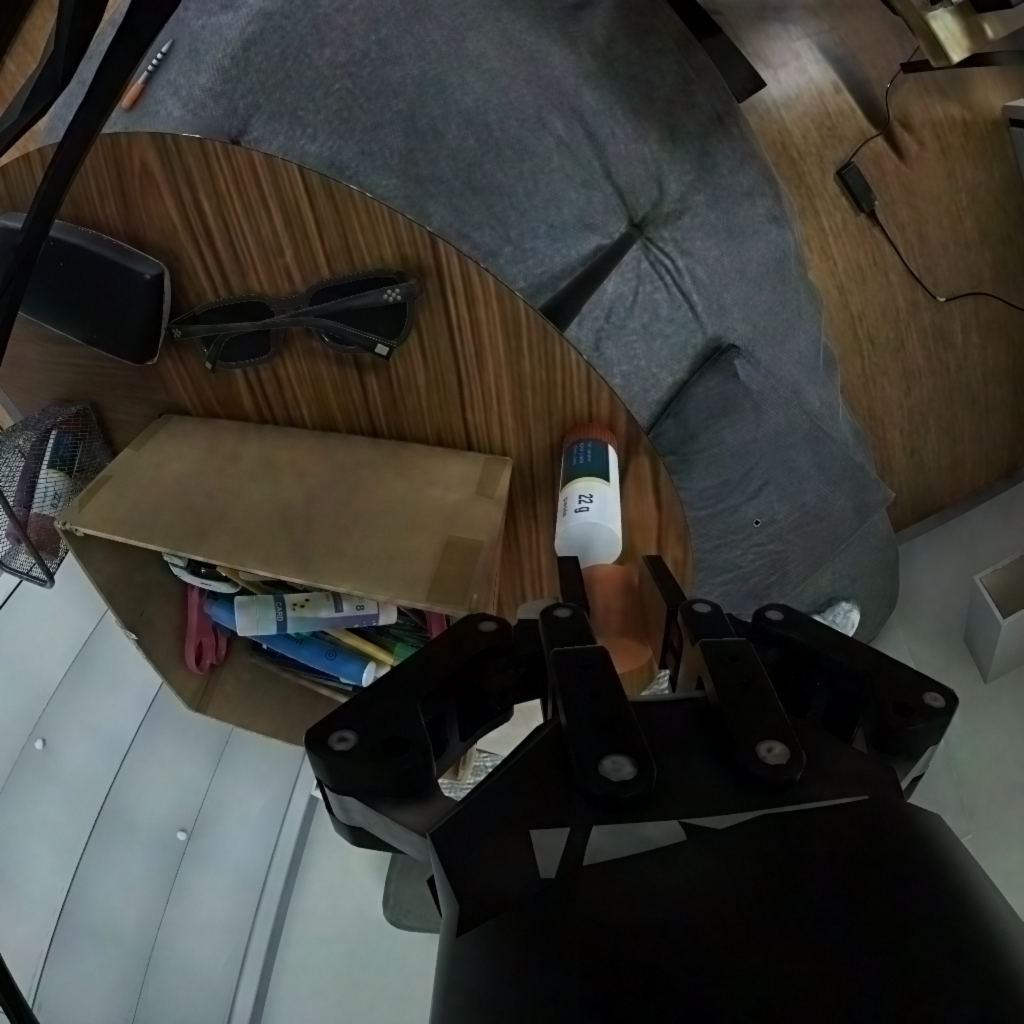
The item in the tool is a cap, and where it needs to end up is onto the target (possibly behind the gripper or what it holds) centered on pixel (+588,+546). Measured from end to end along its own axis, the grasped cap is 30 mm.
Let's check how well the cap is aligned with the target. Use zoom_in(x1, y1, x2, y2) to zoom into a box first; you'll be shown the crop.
zoom_in(480, 440, 720, 680)
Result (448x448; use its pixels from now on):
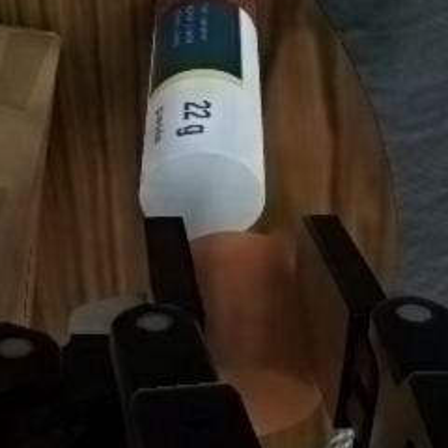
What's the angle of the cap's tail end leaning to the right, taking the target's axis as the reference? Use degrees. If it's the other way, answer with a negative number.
6
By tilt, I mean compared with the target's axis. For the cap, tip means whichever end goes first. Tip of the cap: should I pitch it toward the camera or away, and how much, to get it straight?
Away, 3°
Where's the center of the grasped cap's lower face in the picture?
(226, 276)
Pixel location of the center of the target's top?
(202, 199)
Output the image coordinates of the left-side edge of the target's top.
(138, 198)
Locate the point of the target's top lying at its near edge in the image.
(202, 151)
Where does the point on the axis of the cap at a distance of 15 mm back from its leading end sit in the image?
(234, 339)
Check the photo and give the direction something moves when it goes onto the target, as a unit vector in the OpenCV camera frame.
[0.13, -0.65, 0.75]
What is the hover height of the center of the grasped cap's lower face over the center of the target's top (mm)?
23
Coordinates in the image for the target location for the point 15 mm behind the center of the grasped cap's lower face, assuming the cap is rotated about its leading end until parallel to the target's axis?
(225, 337)
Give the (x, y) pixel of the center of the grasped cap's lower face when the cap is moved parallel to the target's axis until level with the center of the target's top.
(226, 196)
